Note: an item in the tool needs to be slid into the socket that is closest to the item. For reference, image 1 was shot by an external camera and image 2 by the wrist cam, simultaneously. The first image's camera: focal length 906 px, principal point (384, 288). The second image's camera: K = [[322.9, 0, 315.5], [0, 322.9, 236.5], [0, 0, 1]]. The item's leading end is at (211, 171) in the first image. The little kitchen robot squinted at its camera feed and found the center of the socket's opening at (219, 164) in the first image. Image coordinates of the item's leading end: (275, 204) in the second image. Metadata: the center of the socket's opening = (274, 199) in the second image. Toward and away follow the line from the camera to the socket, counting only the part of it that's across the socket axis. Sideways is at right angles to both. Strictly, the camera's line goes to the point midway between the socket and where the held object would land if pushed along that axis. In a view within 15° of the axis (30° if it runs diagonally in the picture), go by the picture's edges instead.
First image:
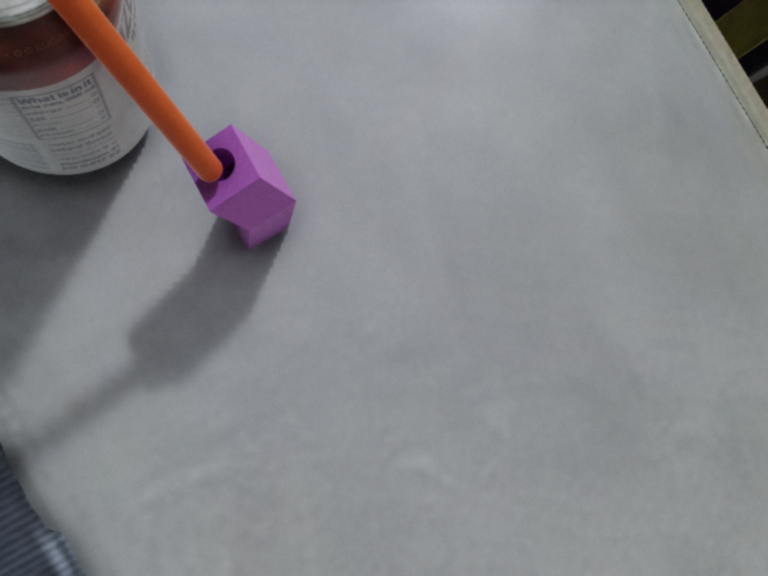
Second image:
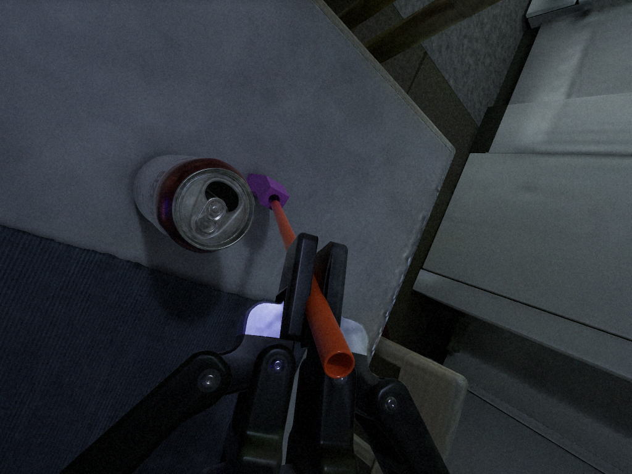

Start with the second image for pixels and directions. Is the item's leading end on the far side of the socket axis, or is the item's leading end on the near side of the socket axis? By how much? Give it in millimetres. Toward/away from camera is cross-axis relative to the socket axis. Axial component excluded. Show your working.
The second image: leading end at (275, 204), socket at (274, 199)
The first image: leading end at (211, 171), socket at (219, 164)
Let g be the gap along the axis, d the offset away from the second image's camera, and s the offset to the right in the second image
s ≈ -0.5 mm
In the second image it looks 4.3 mm out along the axis: 0.39 g + 0.92 d = 4.3
In the first image it looks 1.1 mm out along the axis: 0.48 g - 0.37 d - 0.79 s = 1.1
Solving: g = 3.8 mm, d = 3.1 mm
So: 3.1 mm to the far side
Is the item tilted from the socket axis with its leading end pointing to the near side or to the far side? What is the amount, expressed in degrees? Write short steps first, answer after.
Leading end at (275, 204)
50 mm back along its center line: (279, 215)
If it were straight, that would be at (285, 228)
The difference has a component of 13.3 px to the near side
At about 1.15 px/mm, that's 13.3 / 1.15 = 11.6 mm
Its back end leans asin(11.6 / 50) = 13° that way, so its leading end points to the far side
So: 13° to the far side
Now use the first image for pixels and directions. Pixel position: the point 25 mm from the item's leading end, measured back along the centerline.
(176, 129)
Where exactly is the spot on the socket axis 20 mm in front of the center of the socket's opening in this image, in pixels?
(190, 146)
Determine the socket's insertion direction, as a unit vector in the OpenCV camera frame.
[0.25, 0.13, 0.96]
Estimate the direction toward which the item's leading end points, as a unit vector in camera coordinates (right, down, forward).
[0.21, 0.35, 0.91]
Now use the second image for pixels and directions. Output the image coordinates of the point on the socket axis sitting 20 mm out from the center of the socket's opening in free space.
(277, 208)
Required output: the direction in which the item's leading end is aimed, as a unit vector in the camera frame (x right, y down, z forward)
[-0.19, -0.27, 0.95]
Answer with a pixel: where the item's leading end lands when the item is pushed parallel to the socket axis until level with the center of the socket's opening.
(274, 202)
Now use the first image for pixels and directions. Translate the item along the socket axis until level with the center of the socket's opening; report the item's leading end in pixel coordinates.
(216, 174)
